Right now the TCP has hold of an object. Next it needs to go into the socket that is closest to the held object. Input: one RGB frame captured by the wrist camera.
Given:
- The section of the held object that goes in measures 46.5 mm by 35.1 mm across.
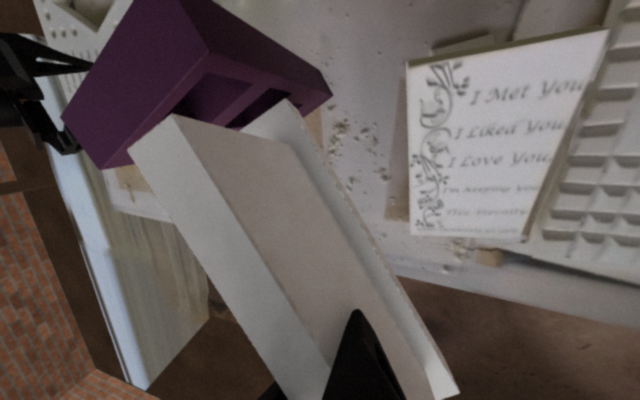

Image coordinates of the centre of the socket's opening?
(258, 110)

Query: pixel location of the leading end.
(267, 120)

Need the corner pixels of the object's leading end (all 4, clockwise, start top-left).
(234, 133), (285, 97), (297, 108), (254, 138)

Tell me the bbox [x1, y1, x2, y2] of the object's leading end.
[234, 97, 297, 138]

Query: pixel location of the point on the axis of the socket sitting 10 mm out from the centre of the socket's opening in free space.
(265, 121)

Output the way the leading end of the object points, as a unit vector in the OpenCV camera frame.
[-0.51, -0.86, -0.06]

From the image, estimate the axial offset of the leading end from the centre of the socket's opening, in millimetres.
9.9 mm

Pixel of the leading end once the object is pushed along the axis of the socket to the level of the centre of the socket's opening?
(261, 108)

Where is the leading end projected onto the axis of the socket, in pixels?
(265, 121)

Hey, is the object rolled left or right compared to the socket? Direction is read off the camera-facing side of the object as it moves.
Right

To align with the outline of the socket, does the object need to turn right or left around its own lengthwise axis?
Left

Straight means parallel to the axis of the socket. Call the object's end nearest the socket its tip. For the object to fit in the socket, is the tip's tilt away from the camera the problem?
Yes

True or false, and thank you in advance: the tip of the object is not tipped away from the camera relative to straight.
False

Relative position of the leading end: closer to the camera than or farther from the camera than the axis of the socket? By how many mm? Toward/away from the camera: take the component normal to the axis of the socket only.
Unclear from this view: probably between 7.0 mm closer and 4.0 mm farther. I'd look again from closer, or from another side.
